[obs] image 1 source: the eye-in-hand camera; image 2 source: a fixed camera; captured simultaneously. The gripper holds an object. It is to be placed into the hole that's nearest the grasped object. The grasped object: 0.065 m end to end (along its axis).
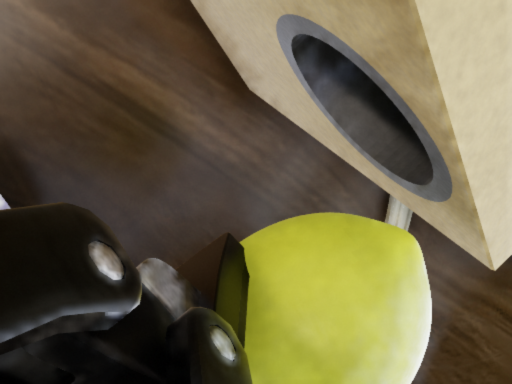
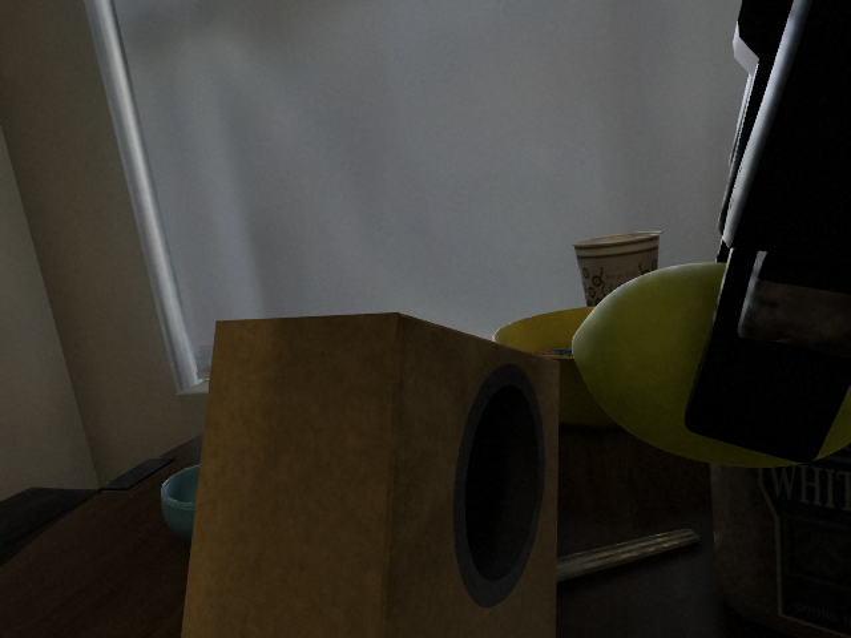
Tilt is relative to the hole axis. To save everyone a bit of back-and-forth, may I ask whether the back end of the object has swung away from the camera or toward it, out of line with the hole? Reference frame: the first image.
Away
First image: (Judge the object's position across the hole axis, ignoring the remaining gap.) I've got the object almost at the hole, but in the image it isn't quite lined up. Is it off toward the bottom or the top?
bottom
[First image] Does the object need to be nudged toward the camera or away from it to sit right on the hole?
Away from it
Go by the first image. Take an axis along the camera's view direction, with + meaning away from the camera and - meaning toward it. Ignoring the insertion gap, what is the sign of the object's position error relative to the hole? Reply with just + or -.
-
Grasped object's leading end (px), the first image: [414, 237]
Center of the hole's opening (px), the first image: [358, 112]
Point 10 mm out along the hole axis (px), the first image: [329, 139]
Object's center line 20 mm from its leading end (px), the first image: [340, 298]
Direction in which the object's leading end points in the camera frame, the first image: [0.74, -0.66, -0.13]
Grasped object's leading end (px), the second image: [571, 342]
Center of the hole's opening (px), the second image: [507, 479]
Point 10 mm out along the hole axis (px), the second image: [545, 484]
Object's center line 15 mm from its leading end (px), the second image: [635, 352]
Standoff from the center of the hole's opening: 0.0158 m
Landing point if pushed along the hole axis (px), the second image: [512, 343]
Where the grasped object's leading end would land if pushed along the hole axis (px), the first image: [469, 185]
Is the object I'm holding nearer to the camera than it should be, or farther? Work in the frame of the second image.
It's farther than it should be.
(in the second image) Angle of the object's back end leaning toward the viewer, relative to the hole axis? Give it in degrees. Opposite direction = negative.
-7
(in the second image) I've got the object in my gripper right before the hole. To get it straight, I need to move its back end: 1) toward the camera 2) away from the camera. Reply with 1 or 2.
1
